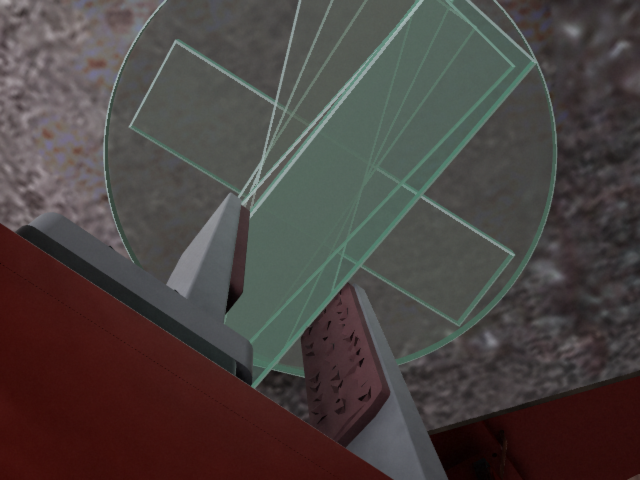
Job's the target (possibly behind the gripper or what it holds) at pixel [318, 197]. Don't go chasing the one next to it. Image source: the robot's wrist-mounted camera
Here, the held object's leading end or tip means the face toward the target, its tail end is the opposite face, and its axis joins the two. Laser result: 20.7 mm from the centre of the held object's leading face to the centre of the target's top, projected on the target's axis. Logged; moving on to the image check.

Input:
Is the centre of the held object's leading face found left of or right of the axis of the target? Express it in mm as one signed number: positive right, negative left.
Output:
0

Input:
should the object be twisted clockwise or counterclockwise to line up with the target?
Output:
clockwise

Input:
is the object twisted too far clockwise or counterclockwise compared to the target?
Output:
counterclockwise

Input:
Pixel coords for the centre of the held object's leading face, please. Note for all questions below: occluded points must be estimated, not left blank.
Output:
[317, 220]

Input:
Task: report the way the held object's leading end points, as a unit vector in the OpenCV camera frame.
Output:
[-0.05, -0.33, 0.94]

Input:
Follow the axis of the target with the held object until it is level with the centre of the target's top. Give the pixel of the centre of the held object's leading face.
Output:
[319, 198]
